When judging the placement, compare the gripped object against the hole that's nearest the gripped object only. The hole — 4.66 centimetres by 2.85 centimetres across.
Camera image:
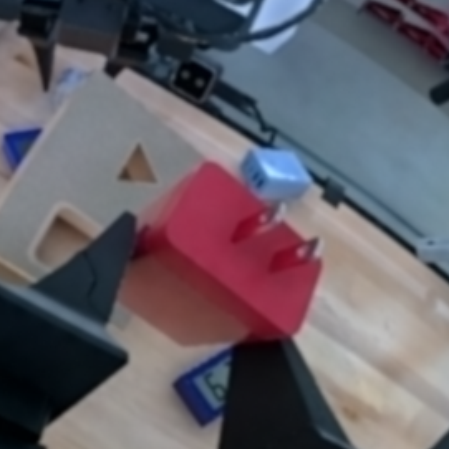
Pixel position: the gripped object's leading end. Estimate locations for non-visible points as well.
(156, 286)

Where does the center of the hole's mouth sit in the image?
(87, 256)

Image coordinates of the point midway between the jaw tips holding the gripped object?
(190, 268)

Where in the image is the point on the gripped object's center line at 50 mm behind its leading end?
(242, 253)

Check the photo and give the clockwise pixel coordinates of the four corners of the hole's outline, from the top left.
(62, 203), (138, 255), (111, 306), (30, 256)

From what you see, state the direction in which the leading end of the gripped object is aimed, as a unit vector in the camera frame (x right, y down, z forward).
[-0.42, 0.24, 0.88]

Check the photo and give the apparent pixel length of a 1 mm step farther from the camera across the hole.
2.0

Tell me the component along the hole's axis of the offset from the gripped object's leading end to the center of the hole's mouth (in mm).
61.4 mm

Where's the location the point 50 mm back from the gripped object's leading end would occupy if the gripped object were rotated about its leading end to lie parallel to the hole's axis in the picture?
(252, 301)

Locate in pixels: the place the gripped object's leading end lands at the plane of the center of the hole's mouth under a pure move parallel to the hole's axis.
(91, 275)

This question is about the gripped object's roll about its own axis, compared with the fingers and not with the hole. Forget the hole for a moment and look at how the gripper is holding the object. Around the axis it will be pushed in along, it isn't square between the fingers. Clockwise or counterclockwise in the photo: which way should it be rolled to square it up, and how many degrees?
counterclockwise, 7 degrees

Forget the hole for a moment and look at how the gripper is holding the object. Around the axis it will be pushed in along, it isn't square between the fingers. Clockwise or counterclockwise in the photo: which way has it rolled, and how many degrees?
clockwise, 7 degrees

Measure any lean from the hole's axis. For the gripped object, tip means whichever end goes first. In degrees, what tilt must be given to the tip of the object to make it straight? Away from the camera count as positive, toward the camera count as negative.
-5°

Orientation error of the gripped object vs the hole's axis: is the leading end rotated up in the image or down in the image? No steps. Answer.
down

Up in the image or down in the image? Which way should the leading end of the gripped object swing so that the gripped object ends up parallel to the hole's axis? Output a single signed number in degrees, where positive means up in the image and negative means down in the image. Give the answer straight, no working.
14

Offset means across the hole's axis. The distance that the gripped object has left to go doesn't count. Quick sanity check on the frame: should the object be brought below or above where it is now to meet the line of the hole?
Above

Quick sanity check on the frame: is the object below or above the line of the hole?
Below

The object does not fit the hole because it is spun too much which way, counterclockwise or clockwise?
clockwise

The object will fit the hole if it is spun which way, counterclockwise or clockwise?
counterclockwise

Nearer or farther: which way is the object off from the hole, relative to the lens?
Farther

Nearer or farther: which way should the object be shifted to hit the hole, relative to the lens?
Nearer
